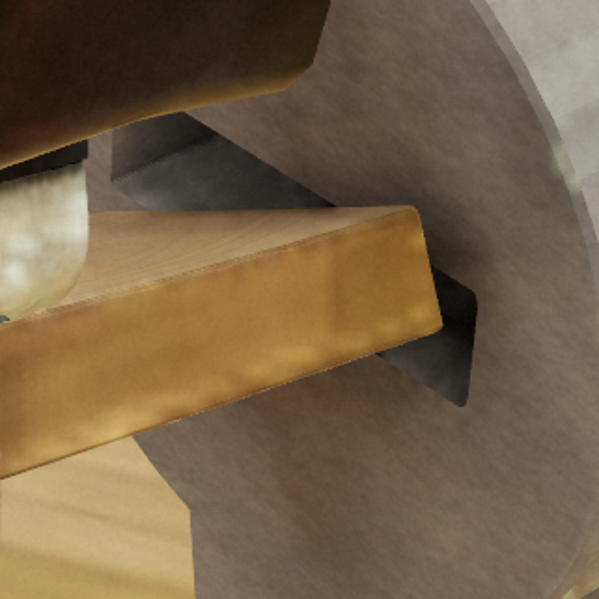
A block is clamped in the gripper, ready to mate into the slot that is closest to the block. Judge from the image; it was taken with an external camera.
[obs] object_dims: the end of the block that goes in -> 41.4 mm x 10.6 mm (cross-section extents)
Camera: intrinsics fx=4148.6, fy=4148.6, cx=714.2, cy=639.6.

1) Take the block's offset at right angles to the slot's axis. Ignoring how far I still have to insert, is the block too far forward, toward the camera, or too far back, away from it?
It's too far forward.
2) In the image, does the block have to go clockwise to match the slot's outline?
Yes.
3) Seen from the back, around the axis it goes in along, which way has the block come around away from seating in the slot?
Counterclockwise
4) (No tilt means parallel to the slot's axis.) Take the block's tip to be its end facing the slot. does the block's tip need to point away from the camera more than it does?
no
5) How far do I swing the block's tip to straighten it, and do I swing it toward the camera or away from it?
4°, toward the camera
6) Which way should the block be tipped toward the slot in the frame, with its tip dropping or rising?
rising
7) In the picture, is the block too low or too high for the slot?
It's too low in the picture.
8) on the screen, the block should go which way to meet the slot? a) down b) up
b
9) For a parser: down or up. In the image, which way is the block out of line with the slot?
down
